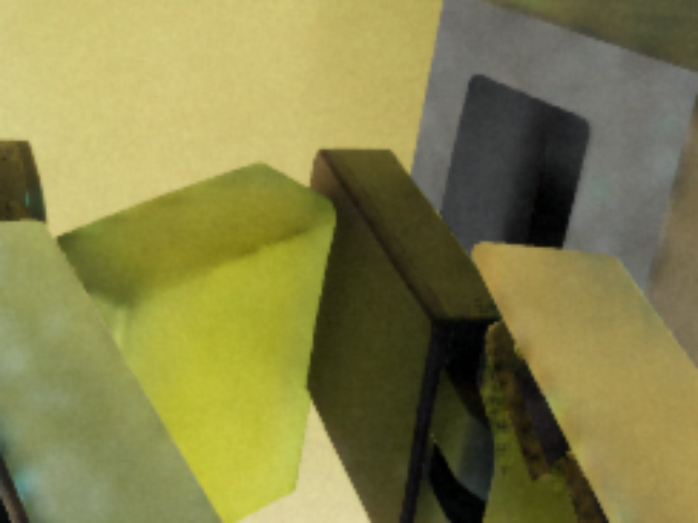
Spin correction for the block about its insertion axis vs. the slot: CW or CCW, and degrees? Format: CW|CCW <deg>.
CCW 2
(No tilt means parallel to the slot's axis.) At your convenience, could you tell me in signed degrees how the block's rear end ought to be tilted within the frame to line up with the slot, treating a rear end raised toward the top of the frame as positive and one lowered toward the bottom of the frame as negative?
+2°
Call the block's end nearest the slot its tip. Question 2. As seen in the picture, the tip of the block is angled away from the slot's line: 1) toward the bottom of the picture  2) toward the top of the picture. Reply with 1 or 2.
2
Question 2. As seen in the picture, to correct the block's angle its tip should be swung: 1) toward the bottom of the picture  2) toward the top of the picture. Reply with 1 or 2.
1
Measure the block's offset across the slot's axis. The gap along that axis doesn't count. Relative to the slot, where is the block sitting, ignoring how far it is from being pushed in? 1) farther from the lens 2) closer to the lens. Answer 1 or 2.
1
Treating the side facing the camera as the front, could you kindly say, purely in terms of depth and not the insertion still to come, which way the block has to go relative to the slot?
Toward the front
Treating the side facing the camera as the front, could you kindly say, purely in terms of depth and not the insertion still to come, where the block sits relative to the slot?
Behind it
